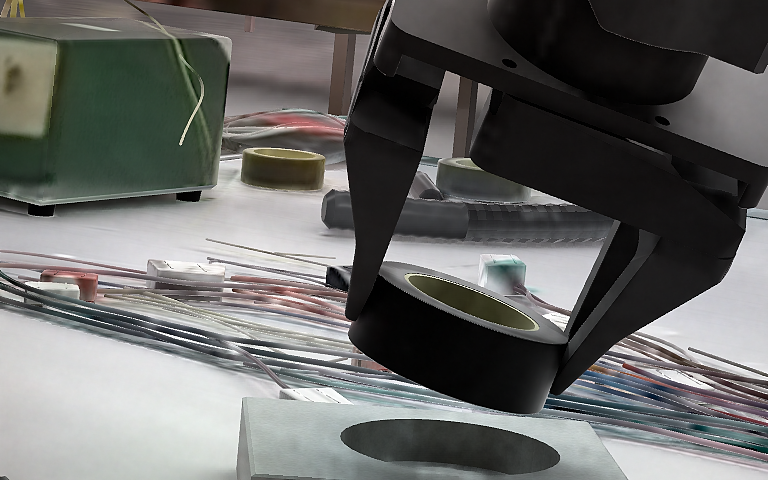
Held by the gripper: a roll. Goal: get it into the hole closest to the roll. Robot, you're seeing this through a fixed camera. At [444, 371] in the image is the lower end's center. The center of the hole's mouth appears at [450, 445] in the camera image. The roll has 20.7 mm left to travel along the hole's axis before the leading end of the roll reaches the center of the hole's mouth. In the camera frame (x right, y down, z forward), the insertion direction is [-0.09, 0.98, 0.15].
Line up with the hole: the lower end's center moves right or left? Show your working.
Lower end at [444, 371], hole at [450, 445]
Gap along the axis ≈ 20.7 mm
Pushed straight in, it lands at [437, 444]
Its miss has a component of 13.0 px left
Scale that way ≈ 3.62 px/mm
Offset = 13.0 / 3.62 = 3.6 mm
Final answer: right

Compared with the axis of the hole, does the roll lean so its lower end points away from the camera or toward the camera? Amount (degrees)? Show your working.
If it were straight, the roll would be seen about 78° from end-on
It's seen about 78° from end-on
Its top leans 78 - 78 = 0°
Final answer: 0 degrees

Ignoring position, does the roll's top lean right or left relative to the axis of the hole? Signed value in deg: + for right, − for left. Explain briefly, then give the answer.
Lower end at [444, 371]
20 mm back along its center line: [470, 304]
If it were straight, that would be at [451, 300]
The difference has a component of 19.4 px right
At about 3.66 px/mm, that's 19.4 / 3.66 = 5.3 mm
Its top leans asin(5.3 / 20) = 15° that way, so its lower end points left
Final answer: 15
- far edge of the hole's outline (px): [452, 421]
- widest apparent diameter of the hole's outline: 221 px
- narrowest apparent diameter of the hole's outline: 52 px
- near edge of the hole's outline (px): [447, 473]
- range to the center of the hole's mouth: 67.1 cm
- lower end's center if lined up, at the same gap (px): [457, 372]
